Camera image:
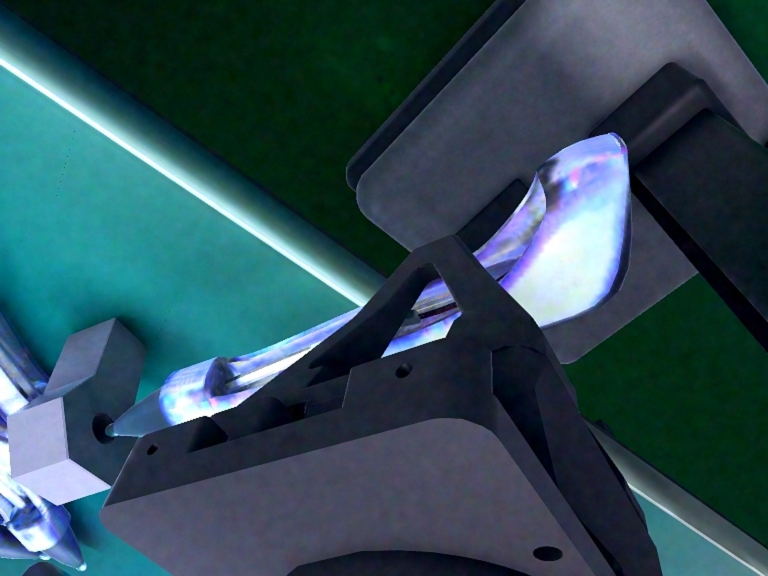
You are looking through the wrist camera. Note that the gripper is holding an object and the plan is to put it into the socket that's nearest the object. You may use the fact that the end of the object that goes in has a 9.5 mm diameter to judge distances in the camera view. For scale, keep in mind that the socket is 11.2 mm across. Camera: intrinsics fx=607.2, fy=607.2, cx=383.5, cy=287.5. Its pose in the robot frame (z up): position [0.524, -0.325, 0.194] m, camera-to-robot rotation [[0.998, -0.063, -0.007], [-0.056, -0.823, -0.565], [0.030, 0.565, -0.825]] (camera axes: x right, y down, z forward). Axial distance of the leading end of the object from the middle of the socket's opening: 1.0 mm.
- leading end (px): (108, 431)
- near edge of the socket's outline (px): (92, 432)
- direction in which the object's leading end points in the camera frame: [-0.87, 0.36, 0.33]
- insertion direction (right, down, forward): [-0.92, 0.34, 0.20]
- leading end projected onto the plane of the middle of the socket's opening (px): (105, 432)
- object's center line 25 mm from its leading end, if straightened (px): (169, 410)
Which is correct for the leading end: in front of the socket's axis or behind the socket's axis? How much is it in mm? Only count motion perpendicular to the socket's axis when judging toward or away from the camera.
0.1 mm behind
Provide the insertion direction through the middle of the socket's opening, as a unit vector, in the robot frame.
[-0.94, -0.34, 0.00]
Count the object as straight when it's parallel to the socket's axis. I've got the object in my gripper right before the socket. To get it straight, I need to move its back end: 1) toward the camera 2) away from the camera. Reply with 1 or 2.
2
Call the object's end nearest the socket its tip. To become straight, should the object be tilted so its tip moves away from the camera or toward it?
It should be tilted so its tip moves toward the camera.
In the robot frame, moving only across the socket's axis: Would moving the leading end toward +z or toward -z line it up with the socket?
-z
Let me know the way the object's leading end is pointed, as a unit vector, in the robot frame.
[-0.89, -0.44, -0.10]
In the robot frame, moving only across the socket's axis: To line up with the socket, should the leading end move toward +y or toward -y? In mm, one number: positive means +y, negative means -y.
1.2
